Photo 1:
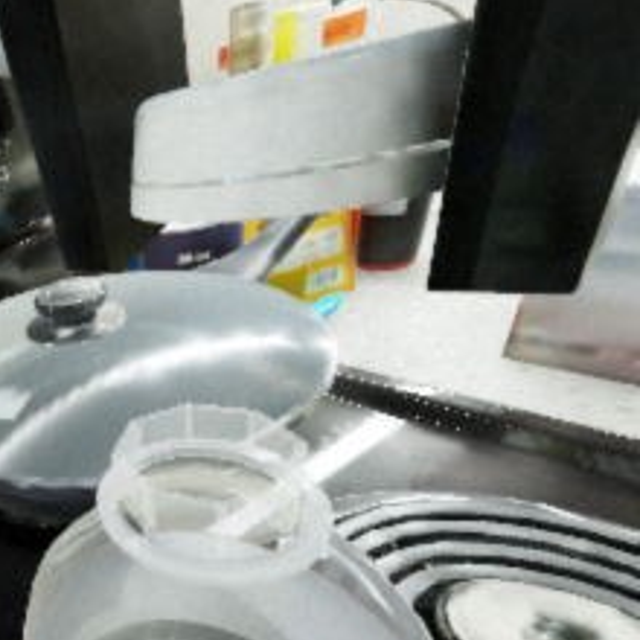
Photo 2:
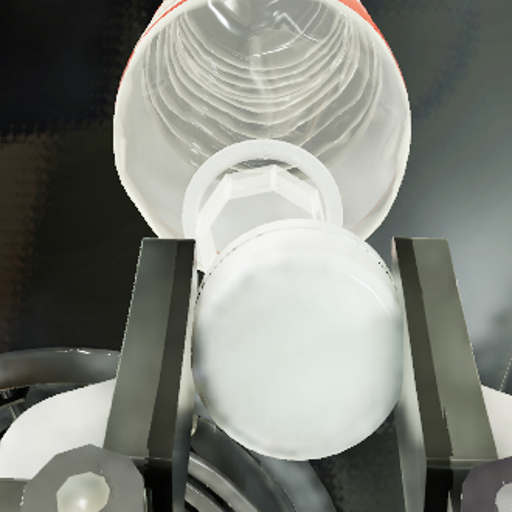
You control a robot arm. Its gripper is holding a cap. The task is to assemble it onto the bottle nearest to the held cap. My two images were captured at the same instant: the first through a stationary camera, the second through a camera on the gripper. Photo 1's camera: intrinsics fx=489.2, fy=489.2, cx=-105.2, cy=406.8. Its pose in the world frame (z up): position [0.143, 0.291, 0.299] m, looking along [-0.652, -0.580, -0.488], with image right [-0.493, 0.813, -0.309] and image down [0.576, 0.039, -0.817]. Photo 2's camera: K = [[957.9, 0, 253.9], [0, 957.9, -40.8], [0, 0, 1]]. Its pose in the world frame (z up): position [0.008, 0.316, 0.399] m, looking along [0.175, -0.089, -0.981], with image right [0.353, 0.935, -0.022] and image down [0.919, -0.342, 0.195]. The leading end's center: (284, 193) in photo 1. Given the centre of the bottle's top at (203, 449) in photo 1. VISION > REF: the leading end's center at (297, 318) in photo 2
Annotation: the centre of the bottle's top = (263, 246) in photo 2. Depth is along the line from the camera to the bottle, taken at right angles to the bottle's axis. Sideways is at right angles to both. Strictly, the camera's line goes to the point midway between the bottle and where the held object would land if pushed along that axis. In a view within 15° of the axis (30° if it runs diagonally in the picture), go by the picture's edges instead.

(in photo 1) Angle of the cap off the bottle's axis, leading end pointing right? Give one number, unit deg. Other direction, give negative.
-2

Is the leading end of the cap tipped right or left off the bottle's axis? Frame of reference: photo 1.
left

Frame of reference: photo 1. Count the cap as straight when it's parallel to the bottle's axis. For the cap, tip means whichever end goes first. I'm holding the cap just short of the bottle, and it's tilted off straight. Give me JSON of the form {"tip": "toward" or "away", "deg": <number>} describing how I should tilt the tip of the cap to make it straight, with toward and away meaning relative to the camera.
{"tip": "away", "deg": 8}

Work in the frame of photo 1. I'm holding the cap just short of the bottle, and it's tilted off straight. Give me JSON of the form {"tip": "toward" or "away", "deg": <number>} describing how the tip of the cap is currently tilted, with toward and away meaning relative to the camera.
{"tip": "toward", "deg": 8}
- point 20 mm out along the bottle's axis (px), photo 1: (203, 316)
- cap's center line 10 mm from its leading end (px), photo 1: (297, 80)
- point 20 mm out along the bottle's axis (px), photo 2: (261, 311)
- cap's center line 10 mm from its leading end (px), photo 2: (297, 352)
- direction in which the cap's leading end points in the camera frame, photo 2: [0.04, -0.05, 1.00]
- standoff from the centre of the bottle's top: 32 mm
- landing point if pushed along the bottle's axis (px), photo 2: (293, 213)
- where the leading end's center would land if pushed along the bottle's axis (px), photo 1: (266, 435)

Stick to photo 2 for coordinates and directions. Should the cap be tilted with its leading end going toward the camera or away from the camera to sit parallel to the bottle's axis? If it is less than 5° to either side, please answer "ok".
toward

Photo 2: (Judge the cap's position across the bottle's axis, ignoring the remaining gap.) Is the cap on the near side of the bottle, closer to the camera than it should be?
Yes

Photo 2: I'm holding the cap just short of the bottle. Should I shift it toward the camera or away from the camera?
I should shift it away from the camera.

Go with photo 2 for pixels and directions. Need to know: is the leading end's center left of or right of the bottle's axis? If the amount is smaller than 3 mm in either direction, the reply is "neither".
right

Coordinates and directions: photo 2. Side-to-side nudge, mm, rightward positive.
-5 mm
